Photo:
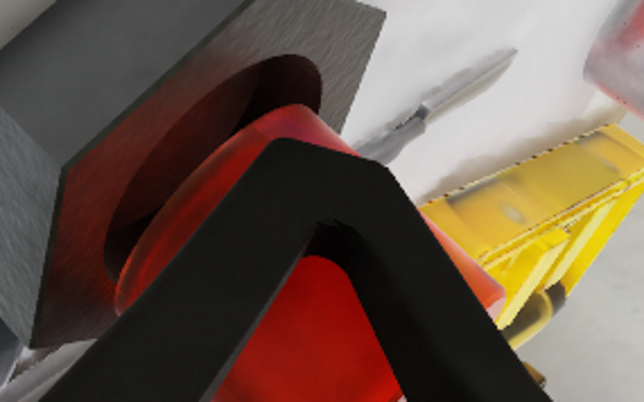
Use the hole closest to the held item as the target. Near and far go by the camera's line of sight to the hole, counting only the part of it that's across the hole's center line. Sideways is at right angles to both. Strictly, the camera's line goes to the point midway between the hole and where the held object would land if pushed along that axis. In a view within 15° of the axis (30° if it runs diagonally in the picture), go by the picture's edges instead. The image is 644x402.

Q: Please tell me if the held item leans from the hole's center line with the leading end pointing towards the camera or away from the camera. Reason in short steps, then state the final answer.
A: If it were straight, the held item would be seen about 67° from end-on
It's seen about 73° from end-on
Its rear end leans 73 - 67 = 6° away from the camera, so its leading end points towards the camera
=> Towards
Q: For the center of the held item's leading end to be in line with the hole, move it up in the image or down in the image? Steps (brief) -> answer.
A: Leading end at [218, 214], hole at [218, 176]
Gap along the axis ≈ 1.9 mm
Pushed straight in, it lands at [208, 205]
Its miss has a component of 28.6 px down in the image
Scale that way ≈ 7.78 px/mm
Offset = 28.6 / 7.78 = 3.7 mm
=> Up
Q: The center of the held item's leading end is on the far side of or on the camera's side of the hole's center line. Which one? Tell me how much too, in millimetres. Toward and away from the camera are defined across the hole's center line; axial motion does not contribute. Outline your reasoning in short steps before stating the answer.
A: Leading end at [218, 214], hole at [218, 176]
Gap along the axis ≈ 1.9 mm
Pushed straight in, it lands at [208, 205]
Its miss has a component of 12.6 px away from the camera
Scale that way ≈ 3.12 px/mm
Offset = 12.6 / 3.12 = 4.0 mm
=> Far side, 4.0 mm
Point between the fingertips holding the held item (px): [291, 259]
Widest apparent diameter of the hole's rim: 298 px
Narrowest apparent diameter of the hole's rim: 121 px
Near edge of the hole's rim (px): [169, 128]
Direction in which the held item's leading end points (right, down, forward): [-0.68, -0.60, 0.41]
